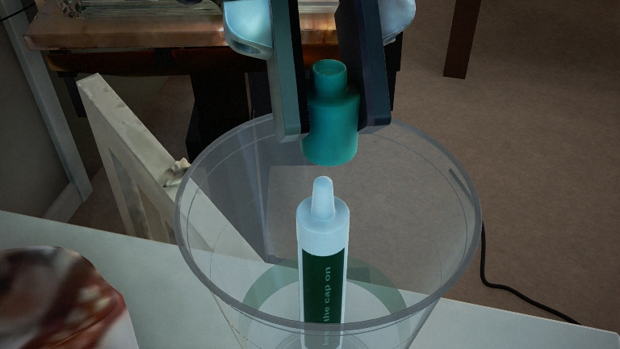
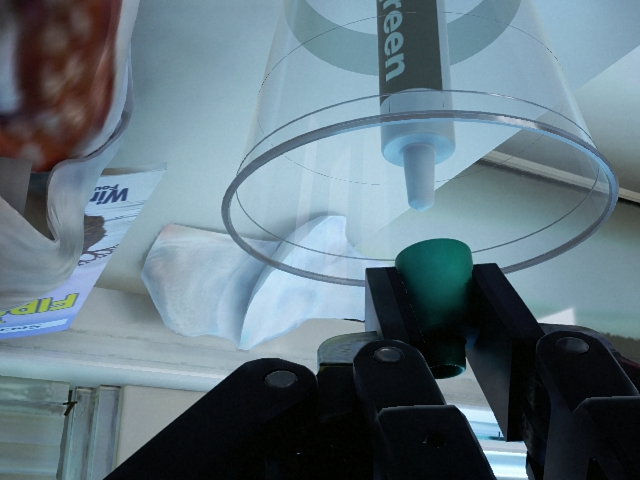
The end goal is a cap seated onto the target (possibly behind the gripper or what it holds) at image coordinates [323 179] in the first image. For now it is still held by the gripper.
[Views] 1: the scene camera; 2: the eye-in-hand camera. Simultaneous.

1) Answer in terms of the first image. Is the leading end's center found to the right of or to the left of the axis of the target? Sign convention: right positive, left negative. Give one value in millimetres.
1
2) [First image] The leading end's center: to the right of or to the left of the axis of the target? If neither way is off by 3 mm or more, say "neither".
neither
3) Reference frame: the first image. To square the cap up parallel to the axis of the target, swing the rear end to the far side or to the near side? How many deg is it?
5° to the near side
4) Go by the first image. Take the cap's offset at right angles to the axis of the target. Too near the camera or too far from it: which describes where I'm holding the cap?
Too far from it.
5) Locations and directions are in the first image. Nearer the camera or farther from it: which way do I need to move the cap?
Nearer the camera.
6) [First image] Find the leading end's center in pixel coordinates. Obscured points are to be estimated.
[328, 149]
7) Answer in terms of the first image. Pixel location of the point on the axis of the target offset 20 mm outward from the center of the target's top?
[324, 129]
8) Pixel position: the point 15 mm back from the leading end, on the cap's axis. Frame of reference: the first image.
[328, 106]
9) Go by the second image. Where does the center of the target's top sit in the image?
[421, 209]
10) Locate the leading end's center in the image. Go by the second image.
[432, 255]
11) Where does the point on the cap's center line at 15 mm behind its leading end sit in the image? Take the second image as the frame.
[437, 316]
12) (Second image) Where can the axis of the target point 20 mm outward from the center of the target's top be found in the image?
[427, 290]
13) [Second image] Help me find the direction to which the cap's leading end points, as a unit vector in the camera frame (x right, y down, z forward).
[-0.01, -0.88, 0.48]
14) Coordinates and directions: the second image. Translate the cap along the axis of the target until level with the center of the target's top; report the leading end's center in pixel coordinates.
[428, 208]
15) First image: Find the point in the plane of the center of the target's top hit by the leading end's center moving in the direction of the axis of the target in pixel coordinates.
[327, 177]
